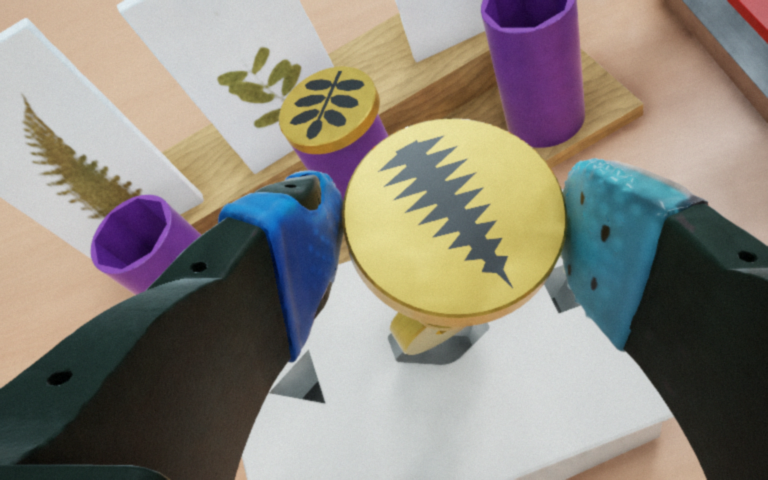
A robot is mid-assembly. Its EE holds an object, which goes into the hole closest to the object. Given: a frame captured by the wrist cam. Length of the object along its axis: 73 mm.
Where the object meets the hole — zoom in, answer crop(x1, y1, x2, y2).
crop(280, 150, 560, 430)
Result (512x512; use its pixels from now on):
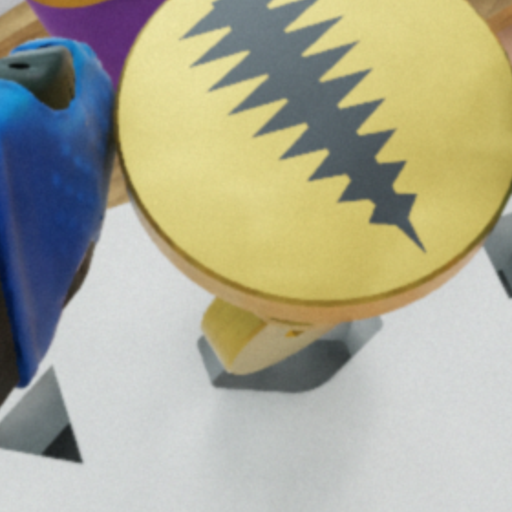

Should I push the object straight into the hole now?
Yes. It's lined up and straight, so slide it straight in.

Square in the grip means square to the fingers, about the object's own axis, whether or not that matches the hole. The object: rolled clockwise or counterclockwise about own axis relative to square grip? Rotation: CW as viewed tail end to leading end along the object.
counterclockwise

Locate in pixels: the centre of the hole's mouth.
(290, 333)

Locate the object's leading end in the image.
(291, 326)

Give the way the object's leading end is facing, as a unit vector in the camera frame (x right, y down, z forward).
[0.05, 0.42, 0.91]

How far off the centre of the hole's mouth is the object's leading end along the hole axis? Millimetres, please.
4.1 mm

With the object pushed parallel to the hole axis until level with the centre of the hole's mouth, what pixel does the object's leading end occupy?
(290, 333)

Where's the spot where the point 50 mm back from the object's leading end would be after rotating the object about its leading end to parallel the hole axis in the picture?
(314, 199)
